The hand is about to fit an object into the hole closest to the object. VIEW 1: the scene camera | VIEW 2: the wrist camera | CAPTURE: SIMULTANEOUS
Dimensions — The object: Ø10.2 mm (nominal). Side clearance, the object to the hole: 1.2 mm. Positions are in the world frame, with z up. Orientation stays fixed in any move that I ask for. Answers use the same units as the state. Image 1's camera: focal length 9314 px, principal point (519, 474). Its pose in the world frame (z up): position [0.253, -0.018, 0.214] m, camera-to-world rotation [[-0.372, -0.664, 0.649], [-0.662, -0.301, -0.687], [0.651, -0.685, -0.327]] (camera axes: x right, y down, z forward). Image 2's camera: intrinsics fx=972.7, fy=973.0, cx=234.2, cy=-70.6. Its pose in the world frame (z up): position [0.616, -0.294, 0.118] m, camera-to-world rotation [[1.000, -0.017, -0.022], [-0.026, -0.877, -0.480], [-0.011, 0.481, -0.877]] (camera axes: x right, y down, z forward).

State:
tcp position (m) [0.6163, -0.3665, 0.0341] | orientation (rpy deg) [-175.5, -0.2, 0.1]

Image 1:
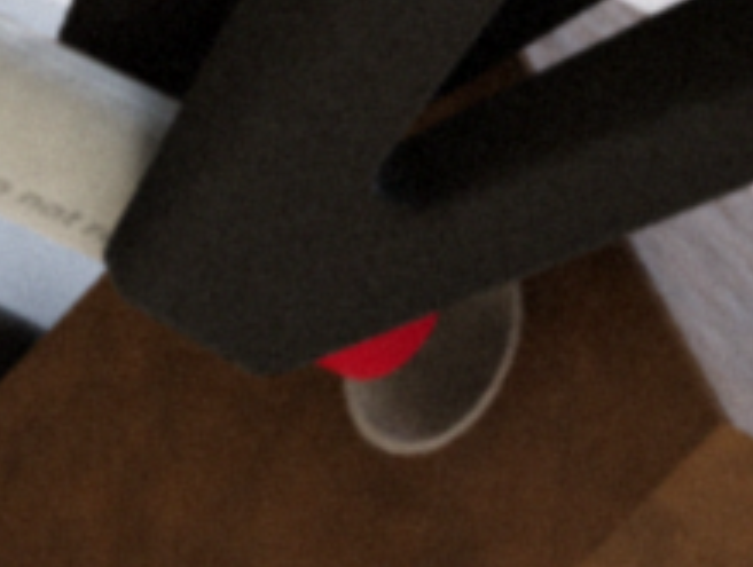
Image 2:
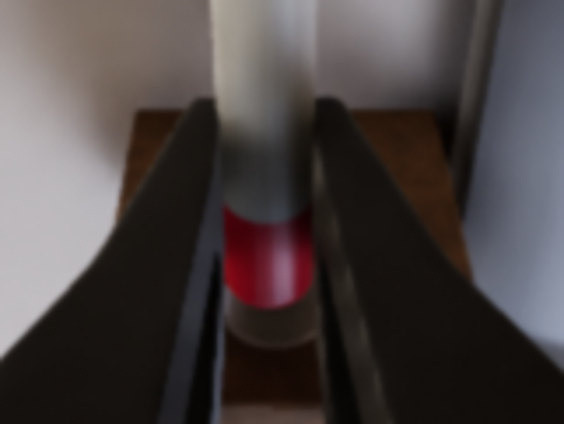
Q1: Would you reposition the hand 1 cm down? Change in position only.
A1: [0.0000, 0.0000, -0.0100]
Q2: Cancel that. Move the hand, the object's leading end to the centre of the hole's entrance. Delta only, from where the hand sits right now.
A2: [0.0007, -0.0047, -0.0015]
